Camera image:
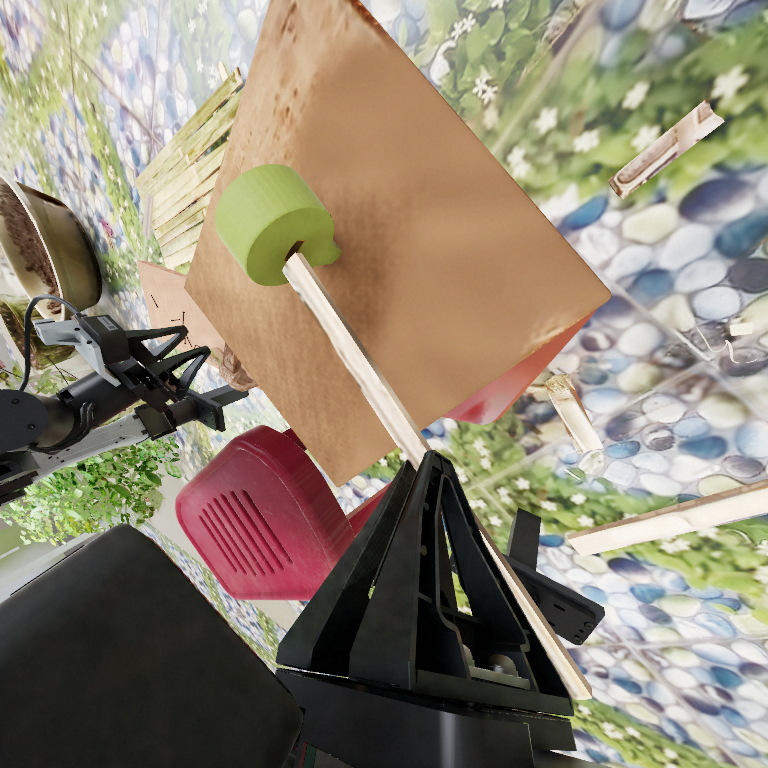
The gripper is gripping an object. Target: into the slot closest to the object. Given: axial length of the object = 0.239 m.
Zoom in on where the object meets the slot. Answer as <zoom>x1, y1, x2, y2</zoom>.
<zoom>230, 210, 350, 330</zoom>
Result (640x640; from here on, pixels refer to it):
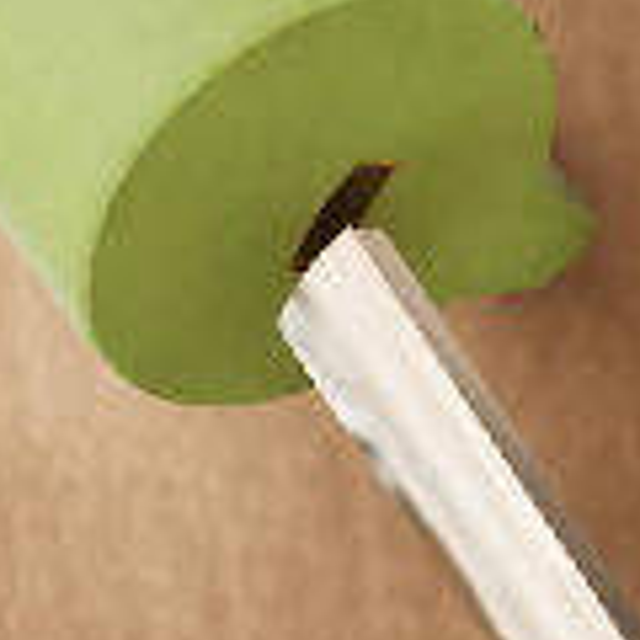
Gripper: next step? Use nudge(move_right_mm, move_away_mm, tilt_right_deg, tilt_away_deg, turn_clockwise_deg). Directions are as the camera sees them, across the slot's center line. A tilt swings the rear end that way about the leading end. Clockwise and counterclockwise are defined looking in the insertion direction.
nudge(4.3, 3.9, 3, 0, 0)
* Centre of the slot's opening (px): (337, 220)
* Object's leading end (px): (324, 279)
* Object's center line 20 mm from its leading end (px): (443, 458)
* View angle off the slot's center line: 58°
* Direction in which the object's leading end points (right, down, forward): [-0.55, -0.83, 0.04]
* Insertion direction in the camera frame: [-0.60, -0.80, 0.05]
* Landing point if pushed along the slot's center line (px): (285, 227)
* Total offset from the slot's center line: 5.8 mm
